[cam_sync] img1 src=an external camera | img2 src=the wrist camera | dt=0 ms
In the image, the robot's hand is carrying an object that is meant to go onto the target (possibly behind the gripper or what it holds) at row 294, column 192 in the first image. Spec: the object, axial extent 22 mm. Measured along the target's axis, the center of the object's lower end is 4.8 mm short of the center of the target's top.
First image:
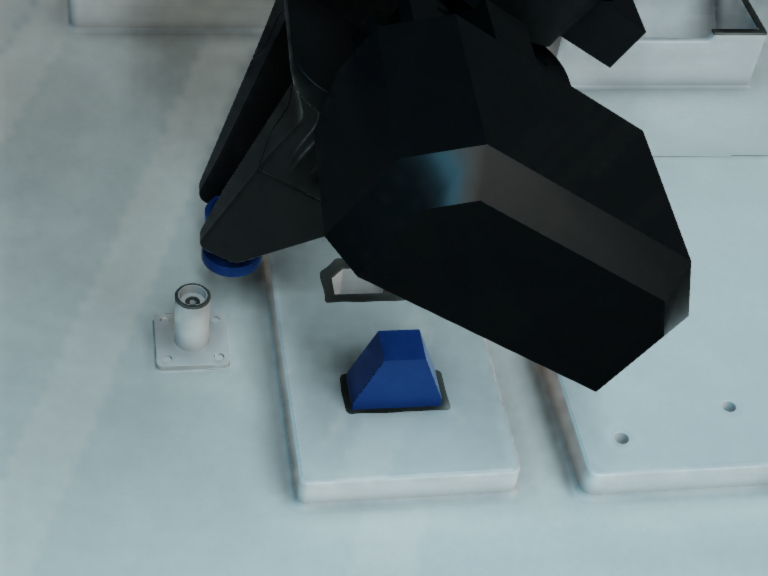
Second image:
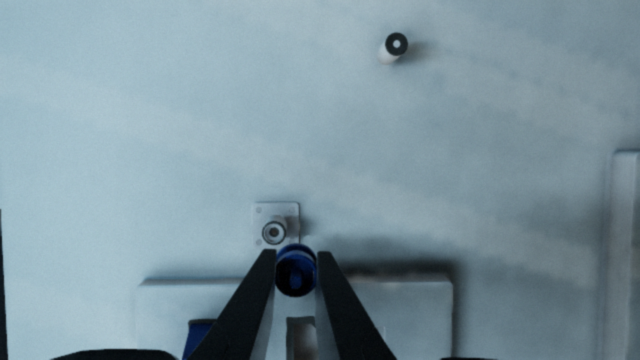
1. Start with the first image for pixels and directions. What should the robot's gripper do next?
Shift the object 8.7 mm to the left and 8.4 mm nearer to the camera. Then slide it straight on.
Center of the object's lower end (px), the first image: [231, 257]
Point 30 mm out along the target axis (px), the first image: [195, 199]
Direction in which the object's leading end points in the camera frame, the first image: [-0.11, 0.71, 0.70]
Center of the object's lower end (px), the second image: [295, 263]
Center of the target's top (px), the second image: [273, 233]
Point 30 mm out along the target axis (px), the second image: [268, 253]
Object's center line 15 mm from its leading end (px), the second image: [295, 276]
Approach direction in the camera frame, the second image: [-0.05, -0.08, 1.00]
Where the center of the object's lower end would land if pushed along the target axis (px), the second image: [295, 260]
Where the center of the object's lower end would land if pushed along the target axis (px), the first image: [230, 271]
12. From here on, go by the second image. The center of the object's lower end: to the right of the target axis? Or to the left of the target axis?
Right
